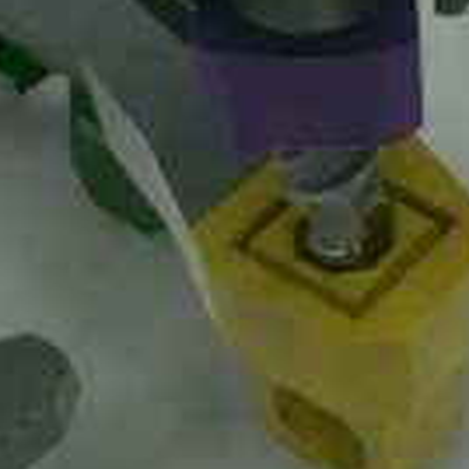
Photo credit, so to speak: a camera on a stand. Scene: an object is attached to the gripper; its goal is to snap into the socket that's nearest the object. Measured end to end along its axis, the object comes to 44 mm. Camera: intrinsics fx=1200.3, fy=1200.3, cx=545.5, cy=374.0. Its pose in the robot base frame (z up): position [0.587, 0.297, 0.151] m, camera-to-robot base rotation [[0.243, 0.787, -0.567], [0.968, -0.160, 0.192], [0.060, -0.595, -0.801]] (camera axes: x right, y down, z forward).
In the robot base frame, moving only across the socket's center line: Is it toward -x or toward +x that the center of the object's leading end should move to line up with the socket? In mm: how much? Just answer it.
4.3 mm -x
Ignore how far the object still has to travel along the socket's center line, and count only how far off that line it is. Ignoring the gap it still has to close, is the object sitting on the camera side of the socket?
Yes
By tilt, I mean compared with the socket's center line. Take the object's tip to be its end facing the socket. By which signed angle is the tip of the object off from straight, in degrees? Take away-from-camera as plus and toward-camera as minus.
-5°
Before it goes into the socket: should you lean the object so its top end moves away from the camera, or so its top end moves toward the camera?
toward
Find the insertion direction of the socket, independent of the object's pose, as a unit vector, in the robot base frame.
[0.00, 0.00, -1.00]
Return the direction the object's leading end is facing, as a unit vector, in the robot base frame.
[0.08, 0.00, -1.00]
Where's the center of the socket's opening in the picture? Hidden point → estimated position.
(343, 231)
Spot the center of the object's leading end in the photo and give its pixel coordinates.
(338, 251)
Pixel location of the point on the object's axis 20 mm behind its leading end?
(322, 112)
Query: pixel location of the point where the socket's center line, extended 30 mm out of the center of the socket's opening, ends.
(320, 25)
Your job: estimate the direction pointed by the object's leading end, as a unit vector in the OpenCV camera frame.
[-0.04, 0.66, 0.75]
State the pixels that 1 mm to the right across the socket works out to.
8.4
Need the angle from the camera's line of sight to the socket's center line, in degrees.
44
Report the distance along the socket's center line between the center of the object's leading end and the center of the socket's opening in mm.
1.2 mm
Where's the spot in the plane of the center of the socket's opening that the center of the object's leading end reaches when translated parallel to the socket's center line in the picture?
(339, 258)
